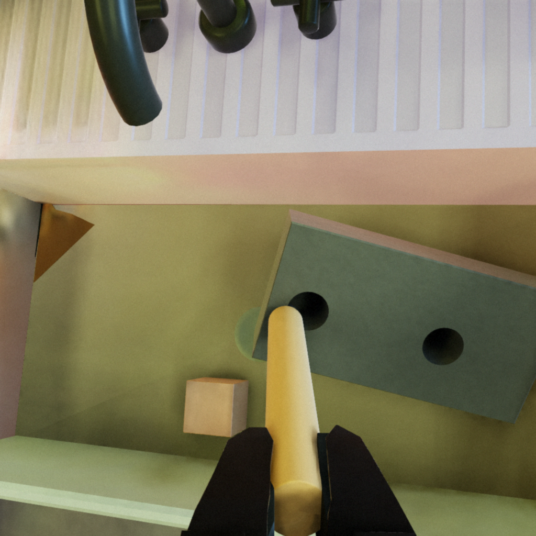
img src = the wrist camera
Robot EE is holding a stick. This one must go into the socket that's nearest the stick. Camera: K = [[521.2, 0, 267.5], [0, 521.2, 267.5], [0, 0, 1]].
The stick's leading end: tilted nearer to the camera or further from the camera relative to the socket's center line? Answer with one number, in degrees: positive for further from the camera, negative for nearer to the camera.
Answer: 1
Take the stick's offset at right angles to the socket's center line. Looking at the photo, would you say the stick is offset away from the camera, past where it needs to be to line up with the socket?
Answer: Yes
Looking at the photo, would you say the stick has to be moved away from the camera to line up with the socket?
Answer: No
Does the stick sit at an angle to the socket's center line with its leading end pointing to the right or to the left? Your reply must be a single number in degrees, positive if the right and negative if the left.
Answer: -1
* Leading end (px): (285, 321)
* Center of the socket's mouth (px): (307, 311)
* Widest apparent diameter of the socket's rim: 42 px
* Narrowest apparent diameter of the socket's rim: 38 px
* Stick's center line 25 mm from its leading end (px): (287, 344)
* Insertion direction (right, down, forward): [0.01, -0.28, 0.96]
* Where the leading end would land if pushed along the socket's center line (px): (285, 319)
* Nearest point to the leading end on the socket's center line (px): (308, 313)
